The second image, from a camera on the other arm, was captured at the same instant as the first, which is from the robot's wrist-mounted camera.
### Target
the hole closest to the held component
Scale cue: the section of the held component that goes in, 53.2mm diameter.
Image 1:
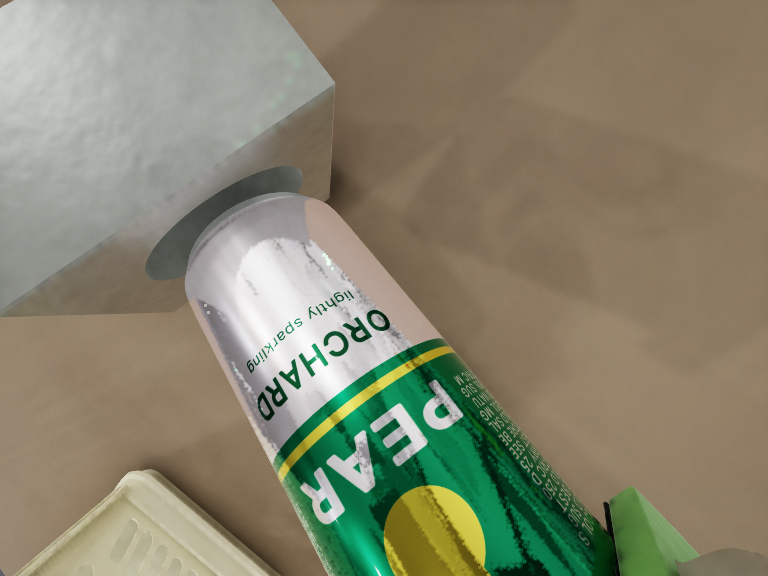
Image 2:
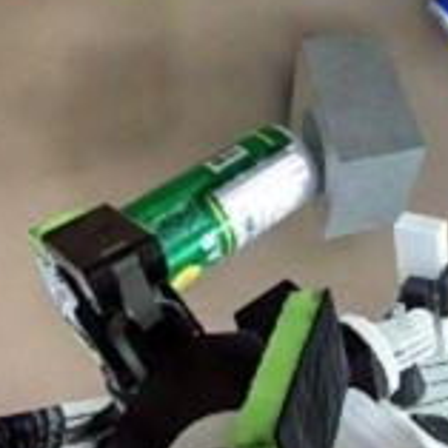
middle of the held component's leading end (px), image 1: (264, 252)
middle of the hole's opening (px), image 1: (232, 225)
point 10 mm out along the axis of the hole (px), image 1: (251, 250)
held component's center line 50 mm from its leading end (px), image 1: (347, 374)
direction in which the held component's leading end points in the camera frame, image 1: [-0.58, -0.71, 0.40]
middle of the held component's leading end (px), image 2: (291, 158)
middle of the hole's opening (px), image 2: (313, 151)
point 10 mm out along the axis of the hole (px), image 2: (296, 154)
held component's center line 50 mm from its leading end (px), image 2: (220, 203)
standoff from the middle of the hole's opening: 13 mm
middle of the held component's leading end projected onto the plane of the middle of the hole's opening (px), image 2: (312, 154)
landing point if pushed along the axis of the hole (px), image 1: (238, 220)
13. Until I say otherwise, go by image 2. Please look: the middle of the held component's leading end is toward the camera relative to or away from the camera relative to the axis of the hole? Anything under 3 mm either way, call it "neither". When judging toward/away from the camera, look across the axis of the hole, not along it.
neither
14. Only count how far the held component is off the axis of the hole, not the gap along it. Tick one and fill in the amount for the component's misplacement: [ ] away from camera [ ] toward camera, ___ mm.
Away from camera, 2 mm
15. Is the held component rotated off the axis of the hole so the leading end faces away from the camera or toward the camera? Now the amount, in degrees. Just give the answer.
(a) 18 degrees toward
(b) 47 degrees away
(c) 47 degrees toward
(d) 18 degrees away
d
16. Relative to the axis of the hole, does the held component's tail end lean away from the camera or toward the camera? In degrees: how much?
toward, 18 degrees
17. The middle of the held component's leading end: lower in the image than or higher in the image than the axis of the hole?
lower
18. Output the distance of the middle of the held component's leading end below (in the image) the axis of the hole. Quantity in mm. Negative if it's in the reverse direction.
2
